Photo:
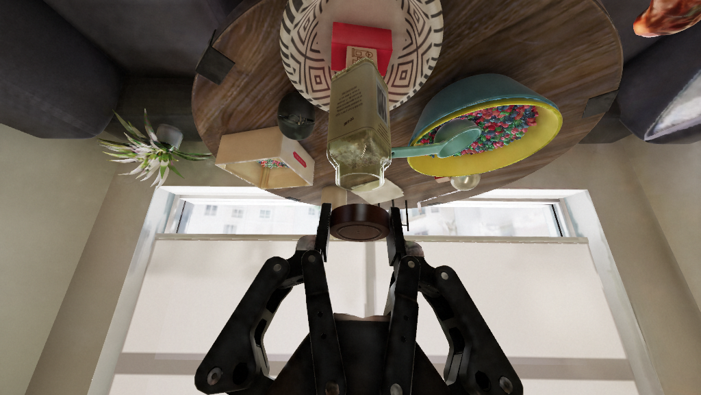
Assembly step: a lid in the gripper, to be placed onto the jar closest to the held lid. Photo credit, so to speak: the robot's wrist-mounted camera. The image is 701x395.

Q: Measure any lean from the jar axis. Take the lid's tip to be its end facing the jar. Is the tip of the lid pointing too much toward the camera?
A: No
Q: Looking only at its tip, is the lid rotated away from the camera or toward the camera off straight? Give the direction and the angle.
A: Away from the camera, 10°
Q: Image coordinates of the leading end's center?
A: [359, 217]
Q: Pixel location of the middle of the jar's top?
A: [359, 183]
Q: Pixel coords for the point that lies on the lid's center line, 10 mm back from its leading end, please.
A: [359, 229]
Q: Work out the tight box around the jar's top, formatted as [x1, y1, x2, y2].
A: [335, 172, 384, 191]
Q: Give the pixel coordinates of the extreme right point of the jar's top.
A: [384, 183]
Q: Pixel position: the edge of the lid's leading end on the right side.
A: [389, 217]
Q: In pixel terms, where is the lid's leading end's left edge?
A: [329, 216]
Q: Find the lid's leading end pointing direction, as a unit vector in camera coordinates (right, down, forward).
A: [0.03, -0.87, 0.48]
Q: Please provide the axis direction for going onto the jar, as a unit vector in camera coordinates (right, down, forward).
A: [0.02, -0.95, 0.32]
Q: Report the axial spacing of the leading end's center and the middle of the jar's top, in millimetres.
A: 28
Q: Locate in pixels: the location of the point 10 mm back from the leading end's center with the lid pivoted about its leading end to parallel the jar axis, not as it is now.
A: [359, 230]
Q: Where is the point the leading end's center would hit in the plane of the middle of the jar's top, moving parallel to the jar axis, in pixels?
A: [359, 183]
